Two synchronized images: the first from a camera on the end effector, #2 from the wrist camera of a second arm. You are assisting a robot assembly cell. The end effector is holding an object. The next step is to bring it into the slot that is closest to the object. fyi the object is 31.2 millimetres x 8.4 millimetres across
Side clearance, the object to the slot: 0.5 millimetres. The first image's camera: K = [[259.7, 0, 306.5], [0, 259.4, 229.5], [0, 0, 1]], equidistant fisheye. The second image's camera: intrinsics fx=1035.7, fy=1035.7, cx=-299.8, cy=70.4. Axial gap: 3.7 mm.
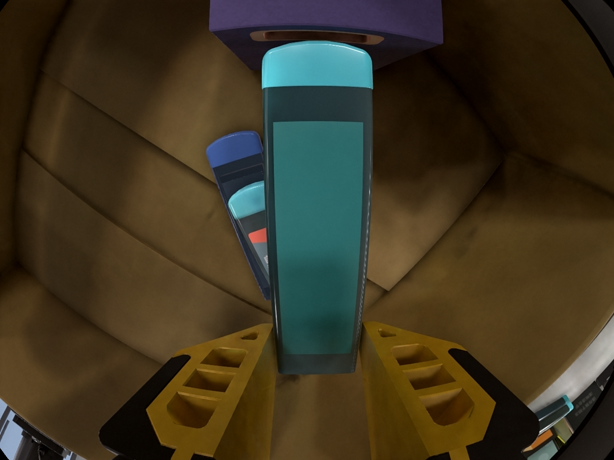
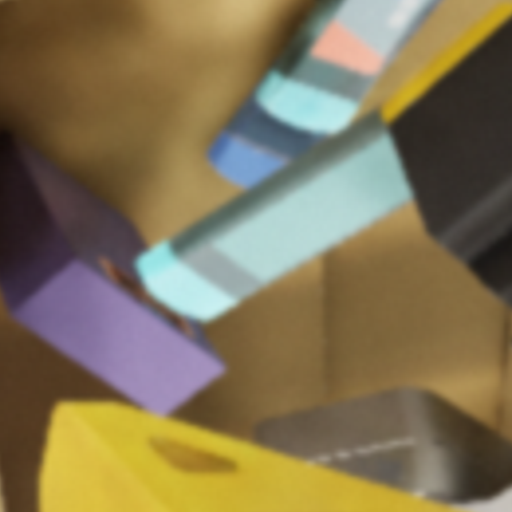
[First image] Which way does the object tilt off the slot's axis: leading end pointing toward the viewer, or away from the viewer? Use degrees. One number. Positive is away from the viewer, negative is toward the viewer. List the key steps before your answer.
If it were straight, the object would be seen about 75° from end-on
It's seen about 65° from end-on
Its rear end leans 75 - 65 = 10° toward the viewer, so its leading end points away from the viewer
=> 10
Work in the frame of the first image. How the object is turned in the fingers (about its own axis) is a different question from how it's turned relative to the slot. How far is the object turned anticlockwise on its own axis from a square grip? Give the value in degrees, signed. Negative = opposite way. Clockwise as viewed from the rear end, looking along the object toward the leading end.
-1
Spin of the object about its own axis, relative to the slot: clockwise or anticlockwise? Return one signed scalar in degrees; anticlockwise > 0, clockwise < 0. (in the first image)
4
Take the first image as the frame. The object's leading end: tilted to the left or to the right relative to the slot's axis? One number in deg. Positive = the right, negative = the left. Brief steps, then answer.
Leading end at (316, 44)
50 mm back along its center line: (318, 209)
If it were straight, that would be at (315, 201)
The difference has a component of 2.9 px to the right
At about 3.24 px/mm, that's 2.9 / 3.24 = 0.9 mm
Its rear end leans asin(0.9 / 50) = 1° that way, so its leading end points to the left
=> -1
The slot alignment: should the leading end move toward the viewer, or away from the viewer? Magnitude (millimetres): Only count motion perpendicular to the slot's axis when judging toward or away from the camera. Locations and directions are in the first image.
2.6 mm away
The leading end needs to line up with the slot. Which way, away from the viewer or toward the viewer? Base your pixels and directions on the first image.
away
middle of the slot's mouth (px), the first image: (317, 35)
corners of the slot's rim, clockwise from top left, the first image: (262, 31), (373, 36), (365, 43), (265, 40)
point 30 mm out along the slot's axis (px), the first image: (316, 128)
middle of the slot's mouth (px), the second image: (147, 297)
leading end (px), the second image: (161, 296)
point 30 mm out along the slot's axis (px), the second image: (225, 234)
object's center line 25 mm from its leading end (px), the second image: (232, 252)
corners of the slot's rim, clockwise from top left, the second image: (106, 262), (176, 313), (189, 333), (117, 281)
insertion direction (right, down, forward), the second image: [-0.61, 0.71, 0.35]
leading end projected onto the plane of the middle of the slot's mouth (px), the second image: (152, 304)
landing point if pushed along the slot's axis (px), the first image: (316, 33)
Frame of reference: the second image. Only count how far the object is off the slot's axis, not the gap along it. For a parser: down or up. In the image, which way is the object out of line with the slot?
down
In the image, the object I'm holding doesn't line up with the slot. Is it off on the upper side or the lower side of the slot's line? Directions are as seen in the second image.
lower
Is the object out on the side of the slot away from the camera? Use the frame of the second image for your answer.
No
